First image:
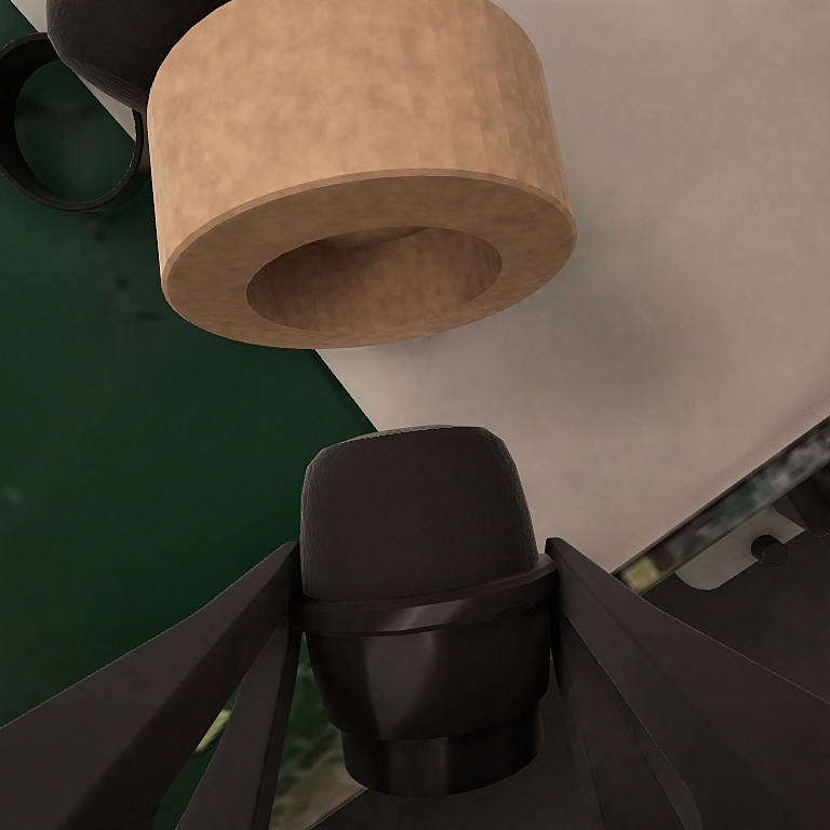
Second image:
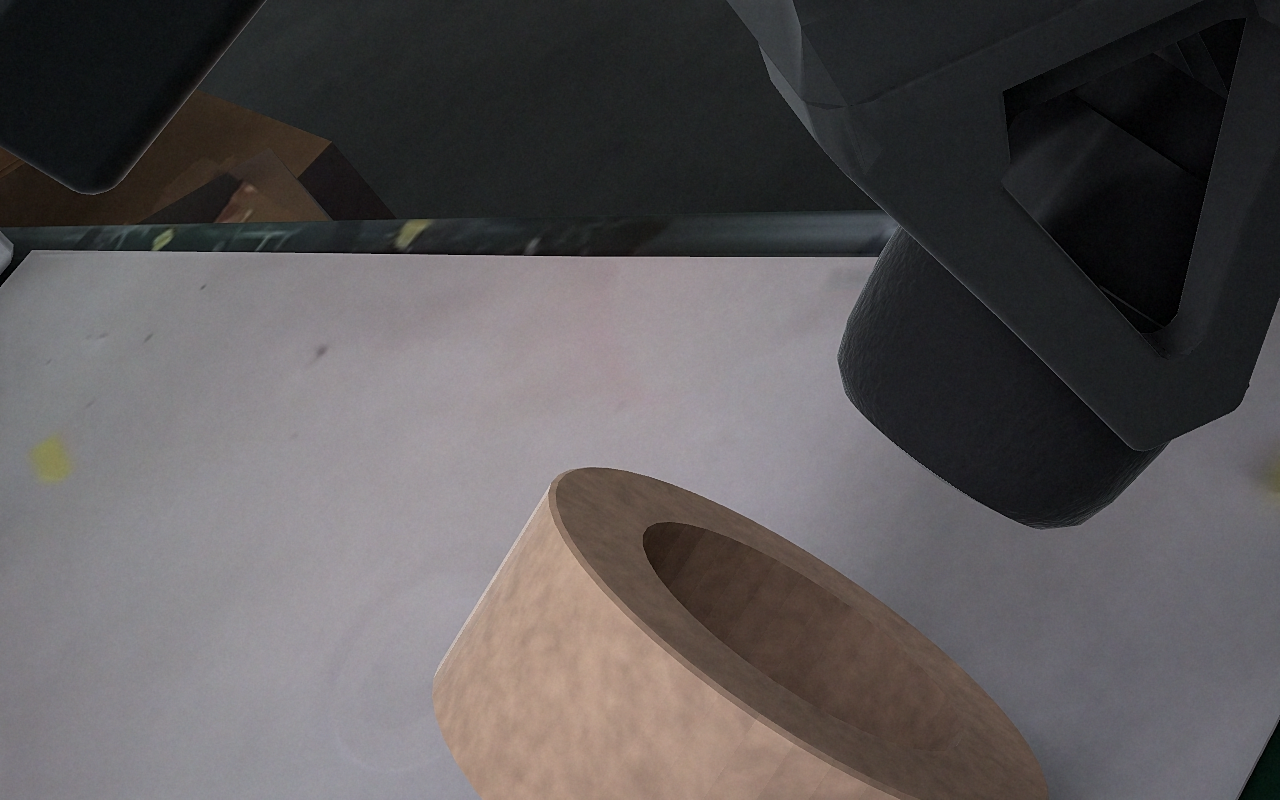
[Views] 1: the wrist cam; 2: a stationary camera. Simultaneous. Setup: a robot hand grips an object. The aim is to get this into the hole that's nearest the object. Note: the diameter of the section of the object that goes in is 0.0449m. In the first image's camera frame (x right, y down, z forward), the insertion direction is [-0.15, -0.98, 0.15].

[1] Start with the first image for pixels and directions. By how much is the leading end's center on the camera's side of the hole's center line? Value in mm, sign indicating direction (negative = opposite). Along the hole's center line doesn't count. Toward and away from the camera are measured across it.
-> -4.1

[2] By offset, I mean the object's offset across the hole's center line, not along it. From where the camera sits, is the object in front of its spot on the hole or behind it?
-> behind
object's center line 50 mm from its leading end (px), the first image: (436, 690)
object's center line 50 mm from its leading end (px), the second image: (1161, 153)

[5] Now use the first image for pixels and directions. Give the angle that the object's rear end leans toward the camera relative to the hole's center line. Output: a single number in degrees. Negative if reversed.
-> -1

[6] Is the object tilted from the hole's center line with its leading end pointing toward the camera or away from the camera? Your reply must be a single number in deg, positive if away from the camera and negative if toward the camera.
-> -1

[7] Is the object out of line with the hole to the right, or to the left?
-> right

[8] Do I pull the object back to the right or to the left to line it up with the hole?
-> left
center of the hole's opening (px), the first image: (376, 289)
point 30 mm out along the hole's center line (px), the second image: (923, 449)
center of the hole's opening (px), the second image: (802, 631)

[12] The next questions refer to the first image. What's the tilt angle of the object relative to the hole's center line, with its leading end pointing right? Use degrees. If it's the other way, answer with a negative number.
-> 1
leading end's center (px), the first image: (402, 430)
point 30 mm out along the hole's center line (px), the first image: (398, 436)
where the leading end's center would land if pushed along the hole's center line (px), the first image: (382, 296)
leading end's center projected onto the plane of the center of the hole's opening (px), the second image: (823, 637)
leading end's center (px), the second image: (937, 466)

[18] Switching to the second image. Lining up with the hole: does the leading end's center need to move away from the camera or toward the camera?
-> toward

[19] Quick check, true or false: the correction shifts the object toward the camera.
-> True
